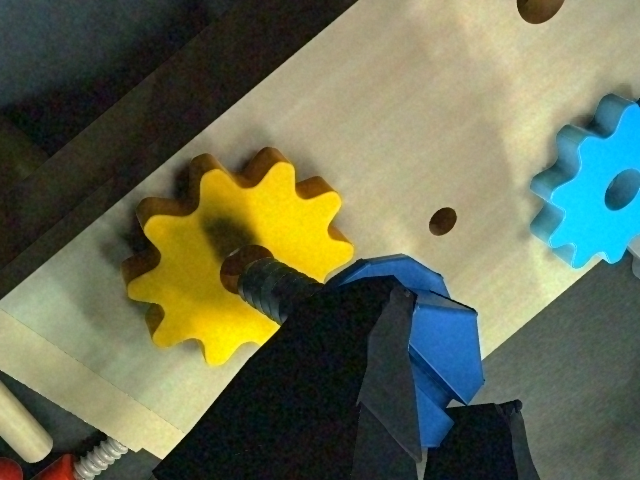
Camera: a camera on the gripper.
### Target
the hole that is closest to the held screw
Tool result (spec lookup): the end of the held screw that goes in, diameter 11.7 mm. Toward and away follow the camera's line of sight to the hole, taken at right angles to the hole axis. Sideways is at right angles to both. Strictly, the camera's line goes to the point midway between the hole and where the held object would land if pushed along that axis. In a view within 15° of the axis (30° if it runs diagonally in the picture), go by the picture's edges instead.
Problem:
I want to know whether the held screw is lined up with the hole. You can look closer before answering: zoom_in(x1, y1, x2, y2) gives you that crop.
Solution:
zoom_in(180, 200, 340, 360)
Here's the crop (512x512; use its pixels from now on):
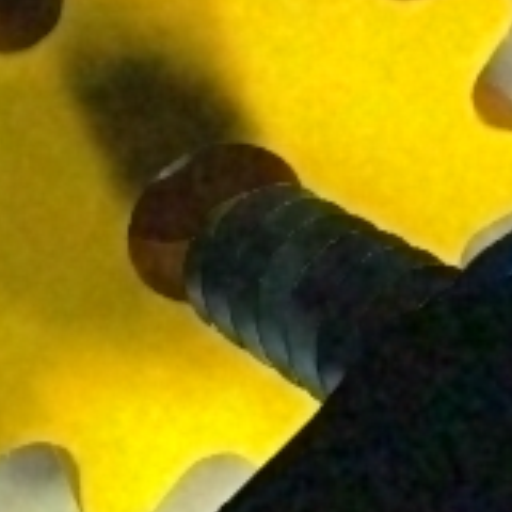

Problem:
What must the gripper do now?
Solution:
Swing the held screw's tail end 13.8 deg left and 8.9 deg to the far side, pivoting on its leading end. Then guide it straight in.
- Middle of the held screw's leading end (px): (249, 262)
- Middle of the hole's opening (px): (218, 225)
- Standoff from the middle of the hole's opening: 5.1 mm
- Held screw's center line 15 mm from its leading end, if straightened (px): (325, 383)
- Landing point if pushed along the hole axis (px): (226, 225)
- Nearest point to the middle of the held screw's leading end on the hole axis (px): (241, 262)
